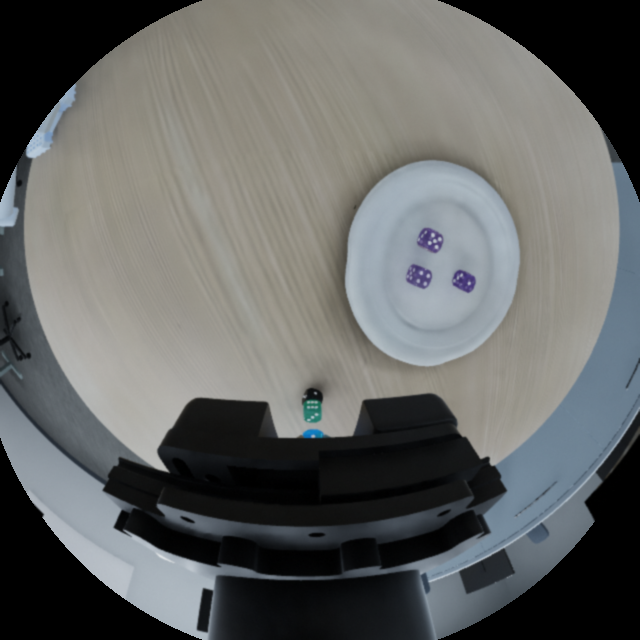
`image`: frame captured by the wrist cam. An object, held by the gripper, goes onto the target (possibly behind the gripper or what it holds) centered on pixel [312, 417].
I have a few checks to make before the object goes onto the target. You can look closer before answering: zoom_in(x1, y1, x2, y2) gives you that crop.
zoom_in(270, 370, 370, 470)
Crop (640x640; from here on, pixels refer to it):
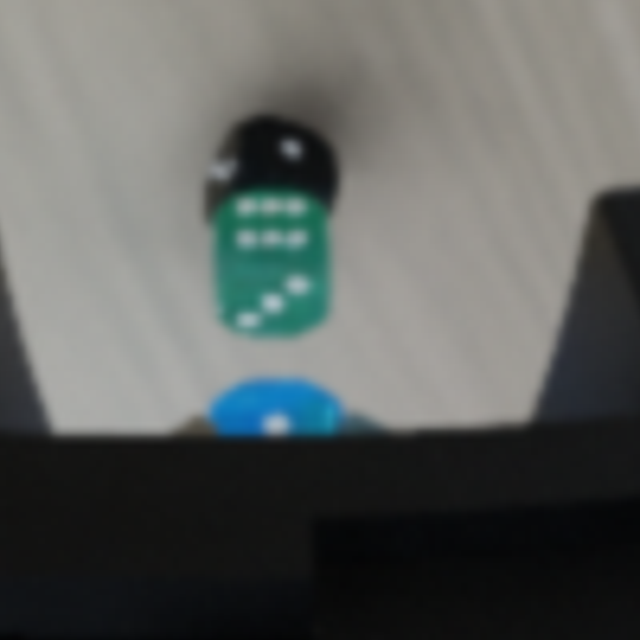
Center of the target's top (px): (273, 302)
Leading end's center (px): (275, 416)
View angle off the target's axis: 45°
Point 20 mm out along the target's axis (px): (277, 426)
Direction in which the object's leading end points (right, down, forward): [-0.04, -0.37, 0.93]
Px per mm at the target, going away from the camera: 5.8
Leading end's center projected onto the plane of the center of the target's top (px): (271, 283)
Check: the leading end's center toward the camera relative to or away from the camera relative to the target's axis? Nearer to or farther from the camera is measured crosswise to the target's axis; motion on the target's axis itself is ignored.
Toward
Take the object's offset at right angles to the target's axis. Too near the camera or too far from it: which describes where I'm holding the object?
Too near the camera.
